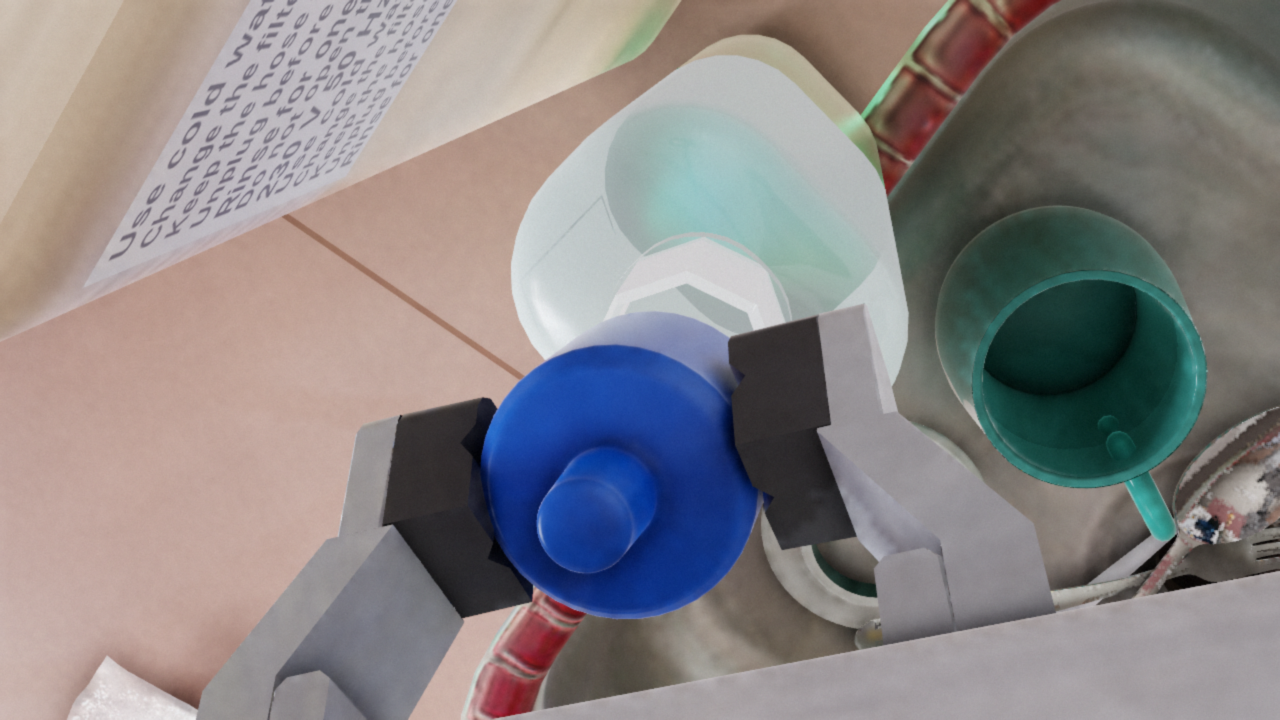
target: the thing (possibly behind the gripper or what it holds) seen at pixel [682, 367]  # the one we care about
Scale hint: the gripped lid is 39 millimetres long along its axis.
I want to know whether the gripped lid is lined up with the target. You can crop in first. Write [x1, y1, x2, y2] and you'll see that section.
[440, 240, 900, 700]
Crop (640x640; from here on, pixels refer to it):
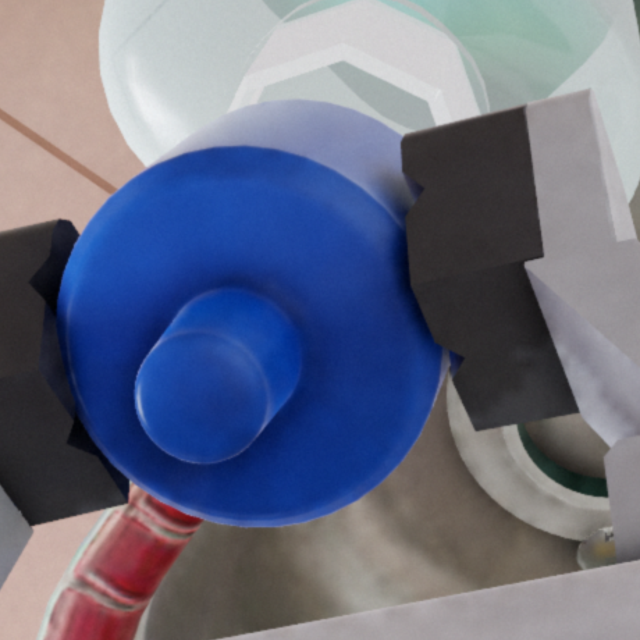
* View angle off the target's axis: 17°
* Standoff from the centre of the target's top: 6.6 mm

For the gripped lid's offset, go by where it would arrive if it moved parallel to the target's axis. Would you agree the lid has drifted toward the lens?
No

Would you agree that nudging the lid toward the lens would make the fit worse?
No

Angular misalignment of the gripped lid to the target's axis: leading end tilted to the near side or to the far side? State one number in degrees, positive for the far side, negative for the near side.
3

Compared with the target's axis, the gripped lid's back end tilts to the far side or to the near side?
Near side
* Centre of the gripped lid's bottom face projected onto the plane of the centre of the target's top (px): (310, 243)
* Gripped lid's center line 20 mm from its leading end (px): (252, 329)
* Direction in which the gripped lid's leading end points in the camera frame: [0.19, -0.19, 0.96]
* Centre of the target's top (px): (337, 177)
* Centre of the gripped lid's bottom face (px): (301, 267)

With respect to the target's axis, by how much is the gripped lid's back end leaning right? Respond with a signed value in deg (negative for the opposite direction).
-5

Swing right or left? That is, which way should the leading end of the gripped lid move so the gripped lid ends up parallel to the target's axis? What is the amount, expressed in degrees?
5° left
